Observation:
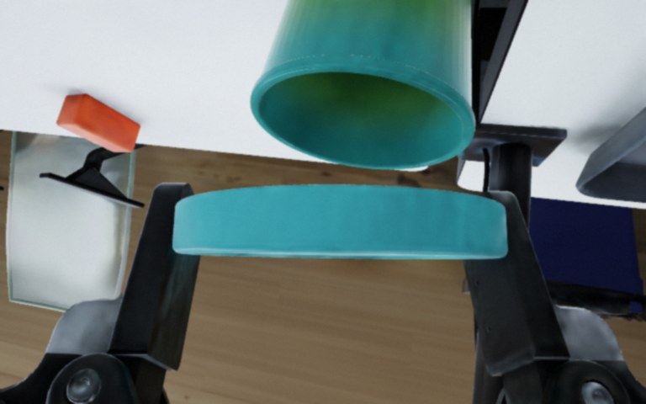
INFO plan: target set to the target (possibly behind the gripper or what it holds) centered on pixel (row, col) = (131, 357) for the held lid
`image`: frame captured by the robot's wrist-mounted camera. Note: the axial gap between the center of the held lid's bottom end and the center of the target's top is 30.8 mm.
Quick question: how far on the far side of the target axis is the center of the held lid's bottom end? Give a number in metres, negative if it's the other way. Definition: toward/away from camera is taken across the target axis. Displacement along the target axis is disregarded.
-0.0200

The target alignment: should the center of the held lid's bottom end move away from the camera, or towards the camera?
away

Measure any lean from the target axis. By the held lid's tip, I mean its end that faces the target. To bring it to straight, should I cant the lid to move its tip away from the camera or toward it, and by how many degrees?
Tip away from the camera, 5.4°

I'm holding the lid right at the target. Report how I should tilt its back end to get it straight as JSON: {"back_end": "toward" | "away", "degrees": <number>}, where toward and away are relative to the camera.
{"back_end": "toward", "degrees": 5.4}

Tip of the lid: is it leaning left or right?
Left.
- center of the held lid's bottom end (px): [337, 213]
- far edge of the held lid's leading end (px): [334, 227]
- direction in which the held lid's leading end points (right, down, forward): [0.02, -0.99, 0.15]
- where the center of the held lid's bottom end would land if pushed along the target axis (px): [357, 97]
